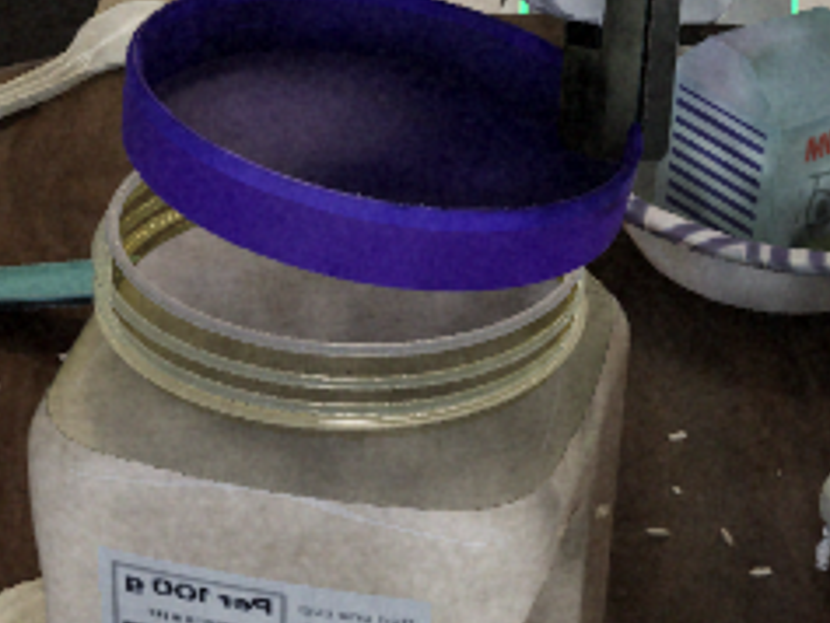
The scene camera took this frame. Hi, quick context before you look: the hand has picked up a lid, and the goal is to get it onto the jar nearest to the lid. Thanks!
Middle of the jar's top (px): (353, 220)
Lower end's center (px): (380, 168)
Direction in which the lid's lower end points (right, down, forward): [-0.28, 0.84, 0.46]
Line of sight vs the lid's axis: 63°
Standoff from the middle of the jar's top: 7.4 mm
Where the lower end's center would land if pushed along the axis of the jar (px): (379, 201)

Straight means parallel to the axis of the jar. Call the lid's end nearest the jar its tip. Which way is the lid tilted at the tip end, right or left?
Left

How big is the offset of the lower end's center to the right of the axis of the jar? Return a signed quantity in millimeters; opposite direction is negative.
4.5

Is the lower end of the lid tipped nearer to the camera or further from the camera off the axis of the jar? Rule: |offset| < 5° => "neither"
neither

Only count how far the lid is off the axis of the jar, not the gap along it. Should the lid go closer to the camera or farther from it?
Closer

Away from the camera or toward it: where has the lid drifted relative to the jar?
Away from it
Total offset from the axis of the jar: 8.7 mm
